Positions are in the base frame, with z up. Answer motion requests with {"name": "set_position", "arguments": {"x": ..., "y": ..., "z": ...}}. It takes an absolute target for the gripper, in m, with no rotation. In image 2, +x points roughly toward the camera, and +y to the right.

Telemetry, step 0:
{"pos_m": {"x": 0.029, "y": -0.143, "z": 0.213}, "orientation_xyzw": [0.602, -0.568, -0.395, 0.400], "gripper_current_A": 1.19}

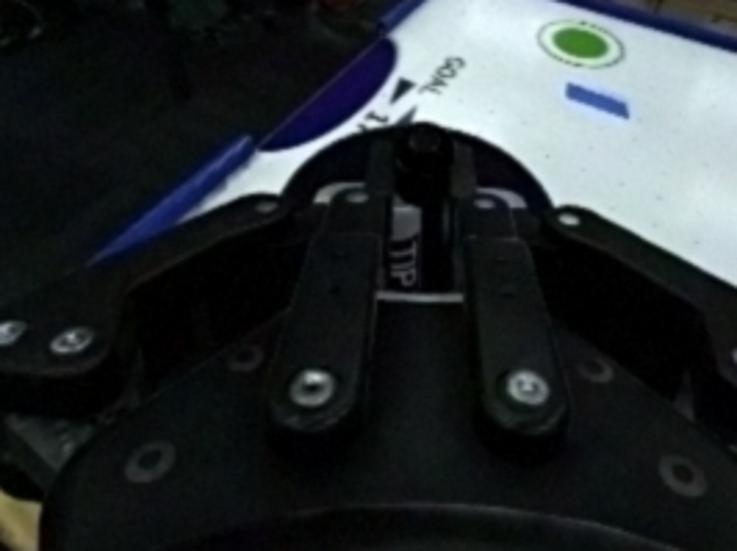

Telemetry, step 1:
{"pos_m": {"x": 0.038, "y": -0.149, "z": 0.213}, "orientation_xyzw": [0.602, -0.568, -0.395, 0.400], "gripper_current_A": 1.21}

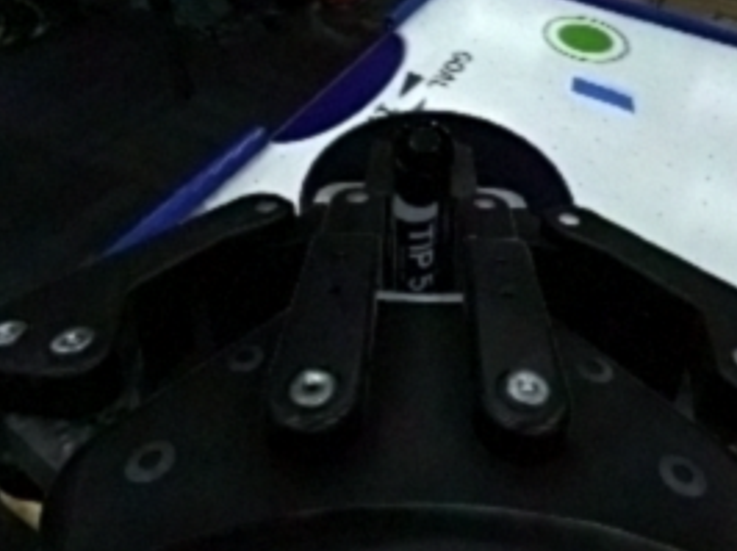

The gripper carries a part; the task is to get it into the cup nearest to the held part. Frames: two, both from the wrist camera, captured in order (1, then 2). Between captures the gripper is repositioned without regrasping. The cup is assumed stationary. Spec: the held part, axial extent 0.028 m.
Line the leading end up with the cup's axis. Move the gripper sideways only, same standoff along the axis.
{"name": "set_position", "arguments": {"x": 0.038, "y": -0.142, "z": 0.213}}
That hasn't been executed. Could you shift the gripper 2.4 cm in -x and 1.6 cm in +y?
{"name": "set_position", "arguments": {"x": 0.014, "y": -0.133, "z": 0.213}}
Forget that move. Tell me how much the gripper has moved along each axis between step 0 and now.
{"x": 0.009, "y": -0.006, "z": 0.000}
